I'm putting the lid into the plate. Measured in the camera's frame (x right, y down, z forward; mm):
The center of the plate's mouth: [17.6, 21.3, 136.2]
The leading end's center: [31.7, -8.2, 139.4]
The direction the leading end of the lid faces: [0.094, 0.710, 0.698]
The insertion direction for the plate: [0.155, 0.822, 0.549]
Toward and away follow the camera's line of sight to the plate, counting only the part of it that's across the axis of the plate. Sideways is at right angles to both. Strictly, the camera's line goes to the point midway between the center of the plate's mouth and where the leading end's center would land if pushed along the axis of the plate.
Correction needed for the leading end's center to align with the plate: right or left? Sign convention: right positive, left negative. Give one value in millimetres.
-15.4
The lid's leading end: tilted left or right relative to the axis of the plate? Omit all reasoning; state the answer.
Left
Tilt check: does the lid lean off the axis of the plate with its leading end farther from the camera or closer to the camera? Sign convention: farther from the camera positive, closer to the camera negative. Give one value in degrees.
10
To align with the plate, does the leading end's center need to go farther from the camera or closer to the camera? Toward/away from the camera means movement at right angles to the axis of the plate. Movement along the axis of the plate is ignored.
Closer
